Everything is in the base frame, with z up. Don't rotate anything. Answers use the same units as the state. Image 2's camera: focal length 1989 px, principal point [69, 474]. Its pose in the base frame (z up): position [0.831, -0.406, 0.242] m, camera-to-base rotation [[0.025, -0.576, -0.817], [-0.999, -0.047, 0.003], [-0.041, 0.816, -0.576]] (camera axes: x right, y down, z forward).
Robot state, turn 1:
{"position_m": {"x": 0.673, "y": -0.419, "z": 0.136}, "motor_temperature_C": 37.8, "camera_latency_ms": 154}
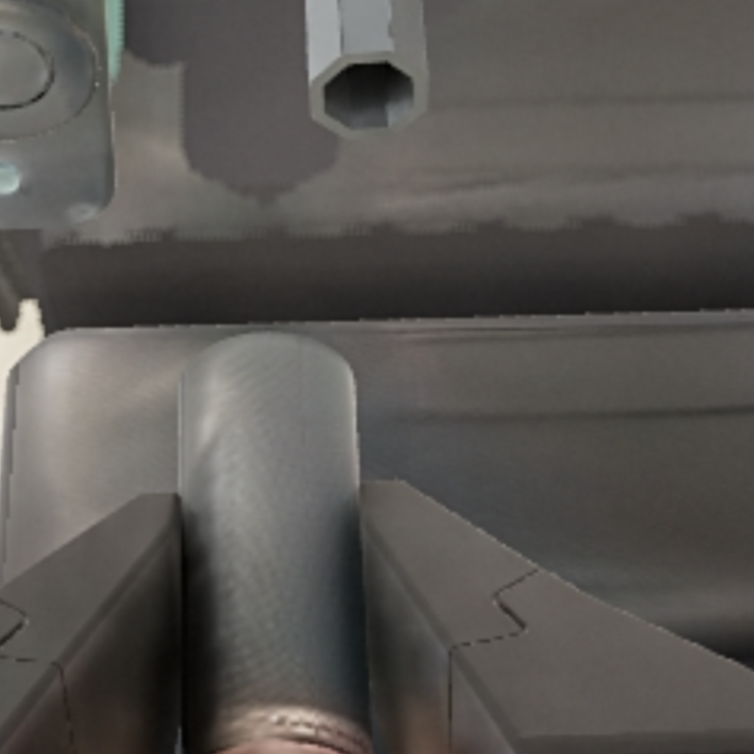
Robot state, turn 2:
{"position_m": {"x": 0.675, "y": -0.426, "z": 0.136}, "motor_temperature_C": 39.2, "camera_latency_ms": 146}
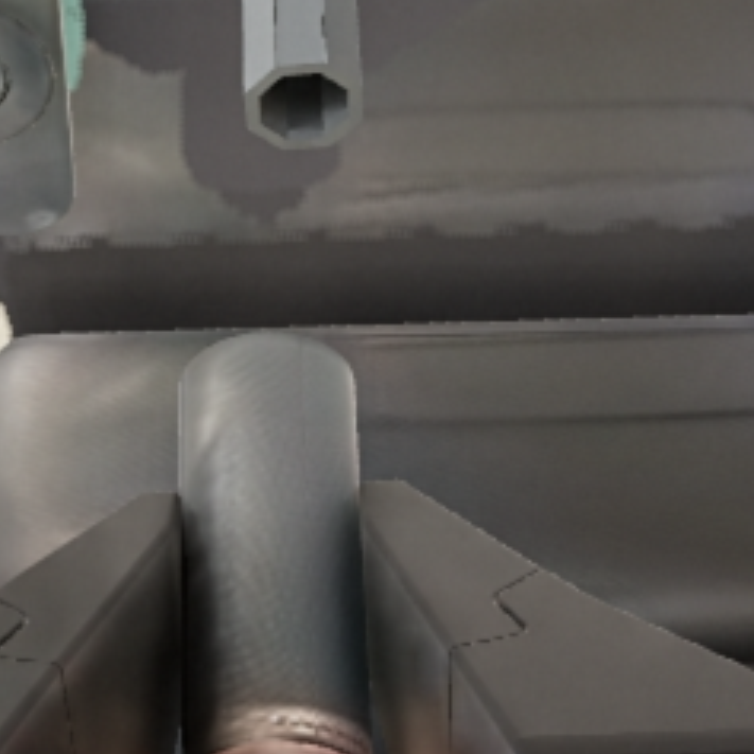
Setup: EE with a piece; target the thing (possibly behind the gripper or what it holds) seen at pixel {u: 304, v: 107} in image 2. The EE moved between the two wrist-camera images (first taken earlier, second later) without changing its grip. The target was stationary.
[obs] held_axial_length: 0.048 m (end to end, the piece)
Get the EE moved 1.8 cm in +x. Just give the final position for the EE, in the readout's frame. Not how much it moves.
{"x": 0.693, "y": -0.426, "z": 0.136}
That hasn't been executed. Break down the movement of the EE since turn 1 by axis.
{"x": 0.002, "y": -0.007, "z": 0.000}
